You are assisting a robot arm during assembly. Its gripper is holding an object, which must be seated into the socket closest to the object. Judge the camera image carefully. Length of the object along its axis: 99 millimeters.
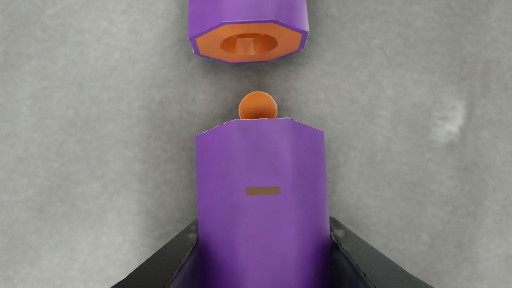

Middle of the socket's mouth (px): [249, 44]
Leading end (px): [257, 93]
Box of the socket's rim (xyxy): [220, 33, 277, 53]
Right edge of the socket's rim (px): [277, 42]
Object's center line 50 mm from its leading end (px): [265, 272]
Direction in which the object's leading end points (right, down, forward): [-0.04, -0.94, 0.34]
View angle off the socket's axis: 70 deg
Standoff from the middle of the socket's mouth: 15.2 mm
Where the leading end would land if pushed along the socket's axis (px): [254, 43]
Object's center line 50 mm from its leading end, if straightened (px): [266, 271]
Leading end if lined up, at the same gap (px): [251, 94]
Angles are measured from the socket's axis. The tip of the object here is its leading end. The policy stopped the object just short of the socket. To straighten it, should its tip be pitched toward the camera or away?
Its tip should be pitched toward the camera.
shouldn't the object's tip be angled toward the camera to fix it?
yes
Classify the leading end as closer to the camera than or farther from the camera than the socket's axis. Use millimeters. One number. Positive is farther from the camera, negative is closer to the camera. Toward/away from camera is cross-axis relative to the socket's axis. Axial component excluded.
-0.7
